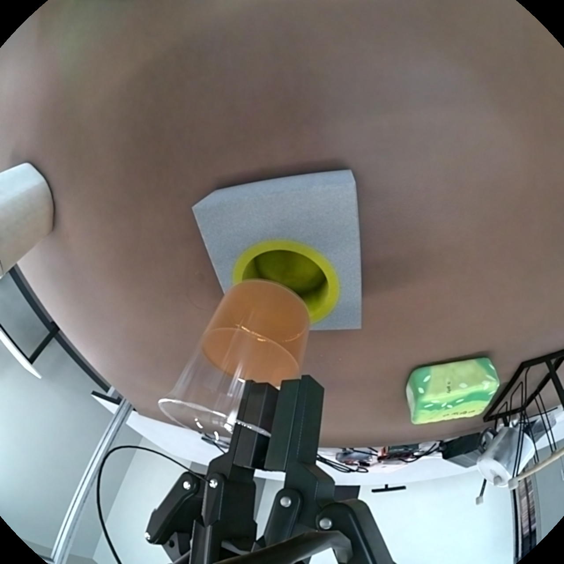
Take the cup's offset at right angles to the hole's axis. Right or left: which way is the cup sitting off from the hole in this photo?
left
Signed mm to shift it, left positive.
-8.1 mm
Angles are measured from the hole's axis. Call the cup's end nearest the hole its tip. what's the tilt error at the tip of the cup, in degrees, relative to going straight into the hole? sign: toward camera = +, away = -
+3.9°
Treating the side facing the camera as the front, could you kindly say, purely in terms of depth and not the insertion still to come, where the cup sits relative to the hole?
Behind it
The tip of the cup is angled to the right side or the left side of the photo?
It is angled to the right side.
